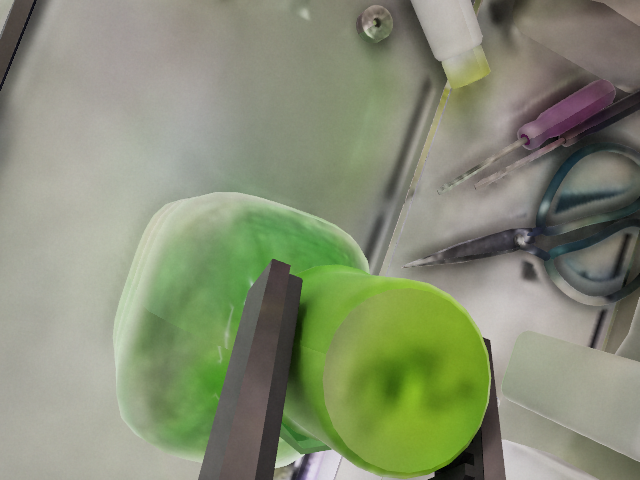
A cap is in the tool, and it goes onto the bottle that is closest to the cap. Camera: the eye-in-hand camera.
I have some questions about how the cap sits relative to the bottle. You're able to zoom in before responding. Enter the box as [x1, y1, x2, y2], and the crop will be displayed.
[100, 90, 490, 480]
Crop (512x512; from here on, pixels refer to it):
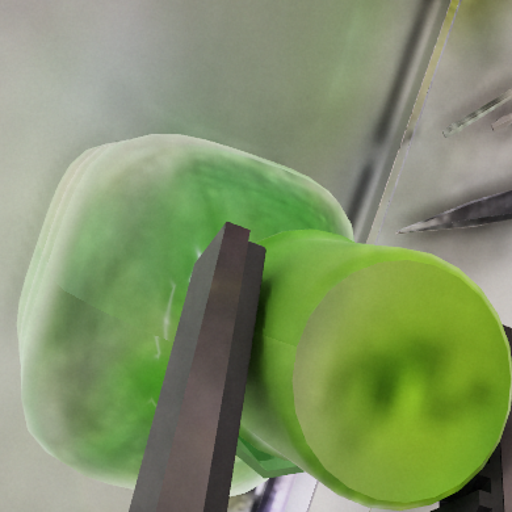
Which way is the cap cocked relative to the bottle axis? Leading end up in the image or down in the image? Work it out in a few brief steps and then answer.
Leading end at (307, 342)
30 mm back along its center line: (388, 358)
If it were straight, that would be at (390, 392)
The difference has a component of 33.2 px up in the image
At about 7.6 px/mm, that's 33.2 / 7.6 = 4.4 mm
Its back end leans asin(4.4 / 30) = 8° that way, so its leading end points down in the image
Answer: Down
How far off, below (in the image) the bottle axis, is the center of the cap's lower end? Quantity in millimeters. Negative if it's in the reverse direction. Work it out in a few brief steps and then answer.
Leading end at (307, 342), bottle at (292, 400)
Gap along the axis ≈ 21.9 mm
Pushed straight on, it lands at (265, 316)
Its miss has a component of 86.6 px up in the image
Scale that way ≈ 5.18 px/mm
Offset = 86.6 / 5.18 = 16.7 mm
Answer: -16.7
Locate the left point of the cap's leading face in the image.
(196, 351)
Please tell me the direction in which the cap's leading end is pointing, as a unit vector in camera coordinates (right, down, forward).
[-0.33, 0.09, 0.94]
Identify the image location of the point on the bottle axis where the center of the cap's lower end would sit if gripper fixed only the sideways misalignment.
(336, 438)
